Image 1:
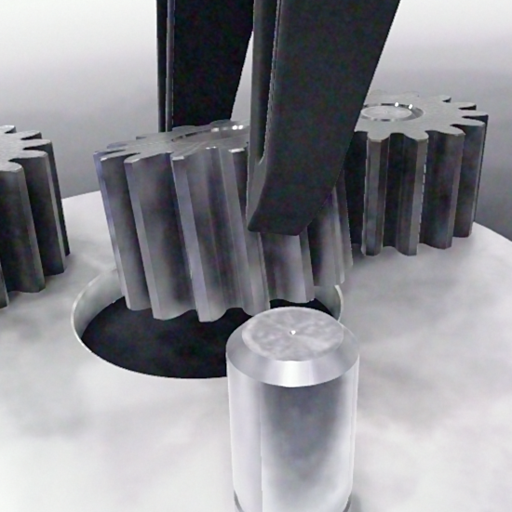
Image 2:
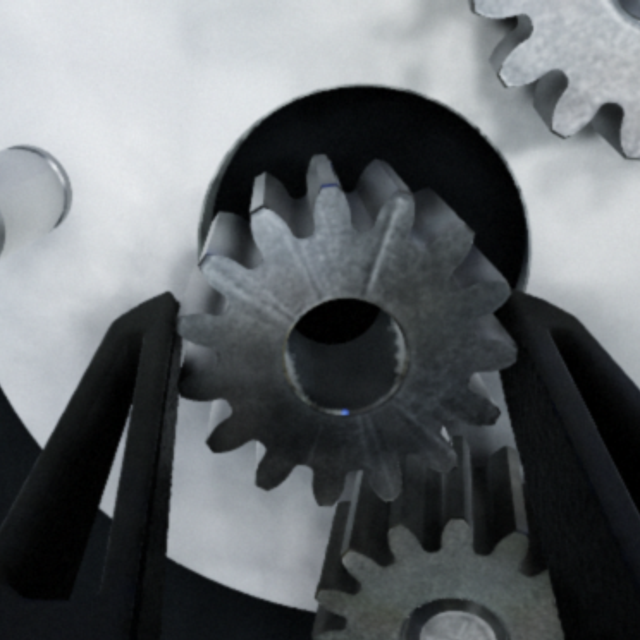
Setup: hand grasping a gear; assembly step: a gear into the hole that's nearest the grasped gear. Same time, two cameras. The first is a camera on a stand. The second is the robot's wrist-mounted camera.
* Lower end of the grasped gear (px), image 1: (237, 276)
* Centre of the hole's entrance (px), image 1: (208, 299)
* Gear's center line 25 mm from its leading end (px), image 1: (216, 140)
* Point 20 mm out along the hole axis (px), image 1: (201, 200)
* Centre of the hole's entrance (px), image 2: (358, 257)
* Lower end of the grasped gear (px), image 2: (332, 297)
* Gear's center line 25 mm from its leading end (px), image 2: (344, 353)
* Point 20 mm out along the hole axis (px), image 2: (343, 298)
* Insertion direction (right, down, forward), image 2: [0.20, -0.39, 0.90]
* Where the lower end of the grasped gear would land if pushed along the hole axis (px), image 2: (336, 286)
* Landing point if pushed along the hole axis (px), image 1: (238, 301)
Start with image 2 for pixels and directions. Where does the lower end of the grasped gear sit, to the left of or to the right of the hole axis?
Left
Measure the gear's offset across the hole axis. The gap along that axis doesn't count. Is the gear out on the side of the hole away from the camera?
Yes
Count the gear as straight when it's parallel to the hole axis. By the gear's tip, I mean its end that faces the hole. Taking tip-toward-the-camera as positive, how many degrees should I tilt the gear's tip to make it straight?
5.4 degrees
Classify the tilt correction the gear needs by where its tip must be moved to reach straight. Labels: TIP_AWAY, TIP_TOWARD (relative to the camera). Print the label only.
TIP_TOWARD
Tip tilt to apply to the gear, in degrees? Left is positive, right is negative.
-9.2°
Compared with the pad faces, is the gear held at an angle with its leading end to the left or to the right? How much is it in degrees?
Right, 0.1 degrees
